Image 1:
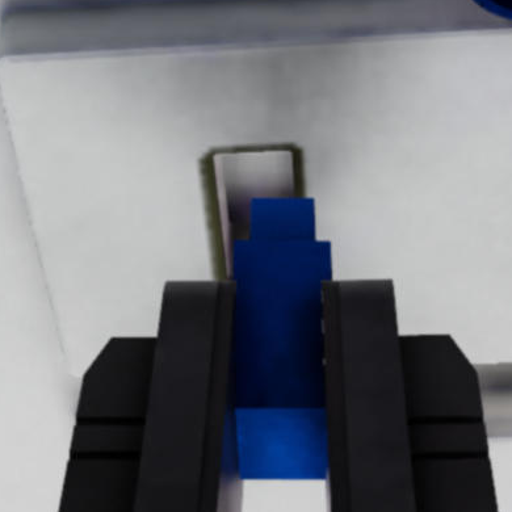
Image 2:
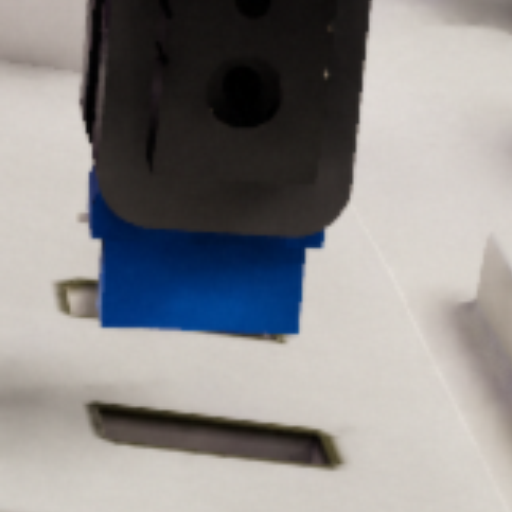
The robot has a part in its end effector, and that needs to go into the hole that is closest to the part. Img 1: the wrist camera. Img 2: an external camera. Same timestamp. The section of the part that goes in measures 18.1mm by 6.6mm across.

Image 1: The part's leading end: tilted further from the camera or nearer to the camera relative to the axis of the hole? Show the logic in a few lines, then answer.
Leading end at (286, 264)
20 mm back along its center line: (286, 399)
If it were straight, that would be at (288, 412)
The difference has a component of 12.8 px nearer to the camera
At about 6.66 px/mm, that's 12.8 / 6.66 = 1.9 mm
Its back end leans asin(1.9 / 20) = 5° that way, so its leading end points further from the camera
Answer: further

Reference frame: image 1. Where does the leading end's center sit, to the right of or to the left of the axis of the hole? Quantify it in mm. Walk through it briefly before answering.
Leading end at (286, 264), hole at (258, 222)
Gap along the axis ≈ 9.7 mm
Pushed straight in, it lands at (285, 202)
Its miss has a component of 26.9 px to the right
Scale that way ≈ 9.03 px/mm
Offset = 26.9 / 9.03 = 3.0 mm
Answer: 3.0 mm right

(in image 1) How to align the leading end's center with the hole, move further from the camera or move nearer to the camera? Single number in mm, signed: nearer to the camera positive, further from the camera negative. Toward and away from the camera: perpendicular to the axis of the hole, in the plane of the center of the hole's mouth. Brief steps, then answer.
Image 1: leading end at (286, 264), hole at (258, 222)
Image 2: leading end at (197, 320), hole at (214, 435)
Let g be the gap along the axis, d the offset away from image 1's camera, and s the offset to the right in image 1
s ≈ 3.0 mm
In image 1 it looks 4.5 mm out along the axis: 0.69 g + 0.73 d - 0.01 s = 4.5
In image 2 it looks -3.3 mm across the axis (right is positive): 0.99 d - 0.13 s = -3.3
Solving: g = 9.7 mm, d = -2.9 mm
Answer: -2.9

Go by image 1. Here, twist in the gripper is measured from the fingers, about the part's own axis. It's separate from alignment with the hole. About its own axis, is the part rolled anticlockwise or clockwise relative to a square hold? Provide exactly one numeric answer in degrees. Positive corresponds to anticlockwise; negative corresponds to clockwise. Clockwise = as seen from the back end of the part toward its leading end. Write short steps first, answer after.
Across its leading end, its midline runs from (255, 265) to (316, 263)
Square in the fingers, that would run from (255, 265) to (316, 264)
So it's rolled about 1° anticlockwise
Answer: 1

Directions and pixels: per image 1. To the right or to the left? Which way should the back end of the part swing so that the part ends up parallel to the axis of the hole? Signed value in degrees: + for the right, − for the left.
1
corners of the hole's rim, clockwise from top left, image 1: (211, 155), (291, 150), (301, 283), (227, 287)
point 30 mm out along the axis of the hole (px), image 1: (258, 434)
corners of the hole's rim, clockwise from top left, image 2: (97, 406), (317, 432), (331, 464), (107, 438)
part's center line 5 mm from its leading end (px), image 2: (201, 267)
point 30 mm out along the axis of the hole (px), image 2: (271, 119)
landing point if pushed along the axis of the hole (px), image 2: (179, 420)

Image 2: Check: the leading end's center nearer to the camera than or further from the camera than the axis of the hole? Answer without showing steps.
further

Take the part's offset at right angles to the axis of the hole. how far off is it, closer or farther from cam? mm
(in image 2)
farther, 2.6 mm

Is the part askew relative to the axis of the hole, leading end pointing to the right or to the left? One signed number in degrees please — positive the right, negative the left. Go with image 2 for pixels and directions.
5

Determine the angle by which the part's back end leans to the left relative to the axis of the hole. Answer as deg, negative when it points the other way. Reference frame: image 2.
5
